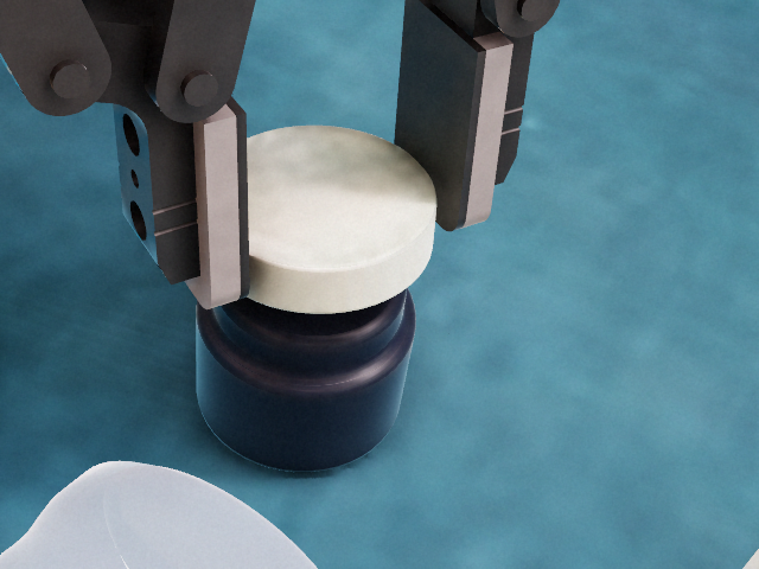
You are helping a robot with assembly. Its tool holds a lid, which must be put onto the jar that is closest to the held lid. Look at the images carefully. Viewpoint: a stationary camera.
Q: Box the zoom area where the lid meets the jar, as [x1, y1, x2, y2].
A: [150, 80, 500, 430]
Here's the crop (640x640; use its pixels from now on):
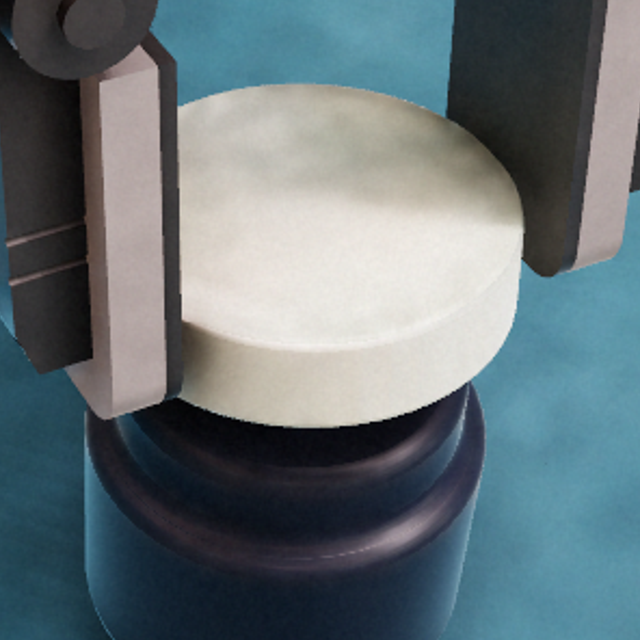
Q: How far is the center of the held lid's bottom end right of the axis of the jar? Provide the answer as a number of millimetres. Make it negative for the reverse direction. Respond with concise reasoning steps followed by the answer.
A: Lower end at (306, 289), jar at (294, 348)
Gap along the axis ≈ 8.3 mm
Pushed straight on, it lands at (299, 350)
Its miss has a component of 5.3 px right
Scale that way ≈ 10.29 px/mm
Offset = 5.3 / 10.29 = 0.5 mm
Final answer: 0.5
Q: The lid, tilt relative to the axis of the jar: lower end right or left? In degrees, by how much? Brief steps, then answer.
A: Lower end at (306, 289)
10 mm back along its center line: (308, 205)
If it were straight, that would be at (313, 213)
The difference has a component of 6.0 px left
At about 10.85 px/mm, that's 6.0 / 10.85 = 0.6 mm
Its rear end leans asin(0.6 / 10) = 3° that way, so its lower end points right
Final answer: Right, 3°
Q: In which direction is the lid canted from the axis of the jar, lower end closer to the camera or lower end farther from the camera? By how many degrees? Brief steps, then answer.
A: If it were straight, the lid would be seen about 45° from end-on
It's seen about 51° from end-on
Its rear end leans 51 - 45 = 6° farther from the camera, so its lower end points closer to the camera
Final answer: Closer, 6°
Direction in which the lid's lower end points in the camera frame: [-0.05, 0.75, 0.65]
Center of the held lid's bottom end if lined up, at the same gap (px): (300, 287)
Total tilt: 7°
